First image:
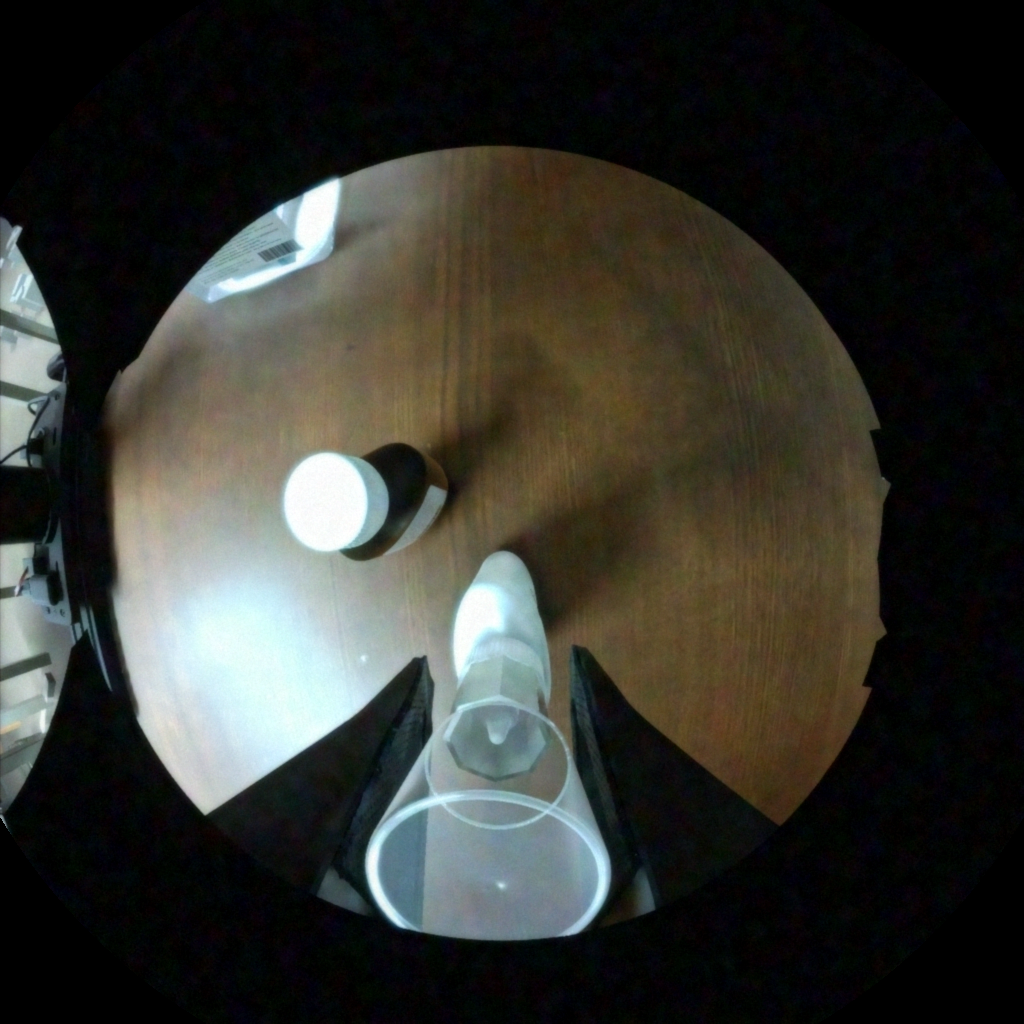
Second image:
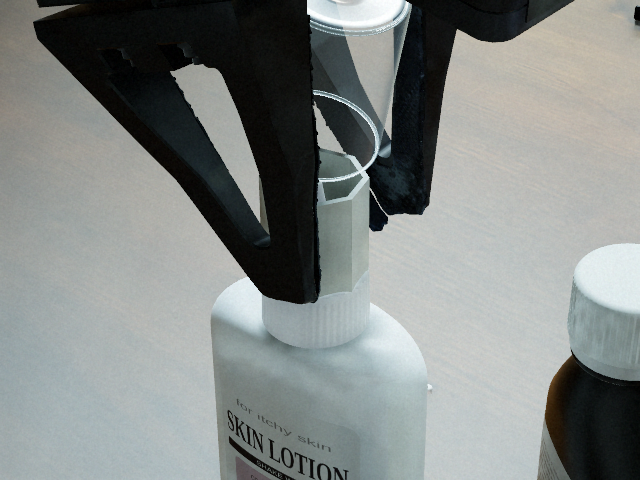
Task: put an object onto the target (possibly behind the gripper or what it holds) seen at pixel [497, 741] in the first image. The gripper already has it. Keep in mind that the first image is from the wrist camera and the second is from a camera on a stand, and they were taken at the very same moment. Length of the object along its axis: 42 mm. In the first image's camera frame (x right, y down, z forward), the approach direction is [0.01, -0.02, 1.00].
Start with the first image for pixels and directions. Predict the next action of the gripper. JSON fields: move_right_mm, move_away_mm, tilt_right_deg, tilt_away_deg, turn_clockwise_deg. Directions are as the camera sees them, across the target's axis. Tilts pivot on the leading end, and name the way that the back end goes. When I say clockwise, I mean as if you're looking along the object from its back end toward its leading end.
{"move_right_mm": -0.6, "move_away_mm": 0.4, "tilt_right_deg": 1, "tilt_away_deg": 14, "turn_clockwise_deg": 0}

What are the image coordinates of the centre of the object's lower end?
(497, 768)

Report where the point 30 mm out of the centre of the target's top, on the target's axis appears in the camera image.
(490, 827)

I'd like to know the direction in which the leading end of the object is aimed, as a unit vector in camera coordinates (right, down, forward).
[0.00, 0.22, 0.98]

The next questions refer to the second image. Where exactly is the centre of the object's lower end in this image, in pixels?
(312, 135)

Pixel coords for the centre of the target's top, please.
(314, 176)

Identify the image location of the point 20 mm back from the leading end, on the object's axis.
(326, 68)

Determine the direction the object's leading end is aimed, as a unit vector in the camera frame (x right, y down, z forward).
[-0.16, 0.70, 0.70]

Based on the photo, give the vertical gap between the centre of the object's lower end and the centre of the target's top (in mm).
11.6

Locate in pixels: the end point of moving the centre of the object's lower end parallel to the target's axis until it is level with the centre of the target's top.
(313, 178)

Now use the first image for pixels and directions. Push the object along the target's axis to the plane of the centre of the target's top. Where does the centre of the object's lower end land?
(499, 740)

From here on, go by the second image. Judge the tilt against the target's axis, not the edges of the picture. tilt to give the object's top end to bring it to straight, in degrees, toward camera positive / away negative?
-10°

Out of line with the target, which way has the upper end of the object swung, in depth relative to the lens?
Toward the lens
